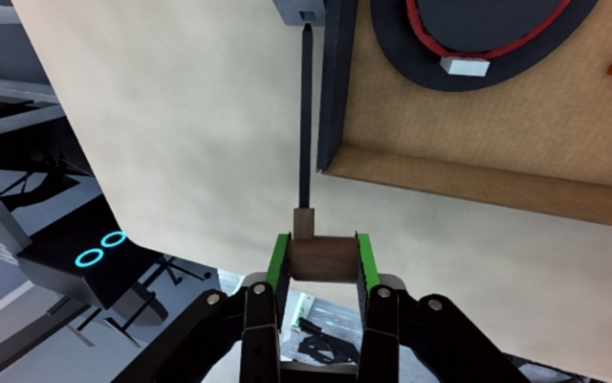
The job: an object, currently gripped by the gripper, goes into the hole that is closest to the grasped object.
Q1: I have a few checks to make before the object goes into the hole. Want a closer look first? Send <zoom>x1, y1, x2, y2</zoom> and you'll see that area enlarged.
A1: <zoom>250, 0, 350, 100</zoom>
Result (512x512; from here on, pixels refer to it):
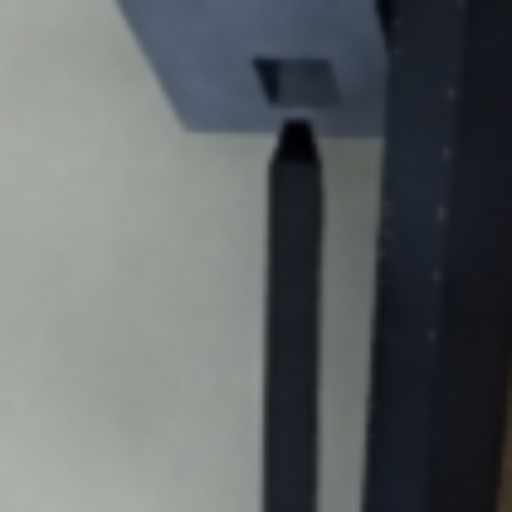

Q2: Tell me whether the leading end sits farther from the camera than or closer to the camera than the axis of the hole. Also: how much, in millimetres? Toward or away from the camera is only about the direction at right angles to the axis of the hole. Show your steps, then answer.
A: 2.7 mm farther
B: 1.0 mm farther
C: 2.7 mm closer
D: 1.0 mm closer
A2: Leading end at (297, 125), hole at (298, 83)
Gap along the axis ≈ 5.9 mm
Pushed straight in, it lands at (306, 71)
Its miss has a component of 14.1 px closer to the camera
Scale that way ≈ 5.27 px/mm
Offset = 14.1 / 5.27 = 2.7 mm
So: C

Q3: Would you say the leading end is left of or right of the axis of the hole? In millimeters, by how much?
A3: Right, 0.7 mm

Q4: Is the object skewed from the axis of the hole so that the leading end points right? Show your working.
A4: Leading end at (297, 125)
30 mm back along its center line: (292, 391)
If it were straight, that would be at (252, 396)
The difference has a component of 38.5 px right
At about 8.81 px/mm, that's 38.5 / 8.81 = 4.4 mm
Its back end leans asin(4.4 / 30) = 8° that way, so its leading end points left
So: No

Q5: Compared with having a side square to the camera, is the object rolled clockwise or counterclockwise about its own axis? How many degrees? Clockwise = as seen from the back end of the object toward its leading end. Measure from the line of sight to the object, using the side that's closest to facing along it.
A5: Hard to tell from this view: probably between 3° clockwise and 34° counterclockwise. A closer look or another angle would help.

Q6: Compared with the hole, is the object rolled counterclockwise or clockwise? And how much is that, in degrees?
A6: Hard to tell from this view: somewhere between 14° clockwise and 23° counterclockwise. A closer look or another angle would help.
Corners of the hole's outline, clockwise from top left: (249, 56), (328, 58), (345, 109), (271, 107)
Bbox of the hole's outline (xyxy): [249, 56, 345, 109]
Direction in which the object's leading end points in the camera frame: [0.02, -1.00, 0.01]
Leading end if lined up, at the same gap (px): (289, 137)
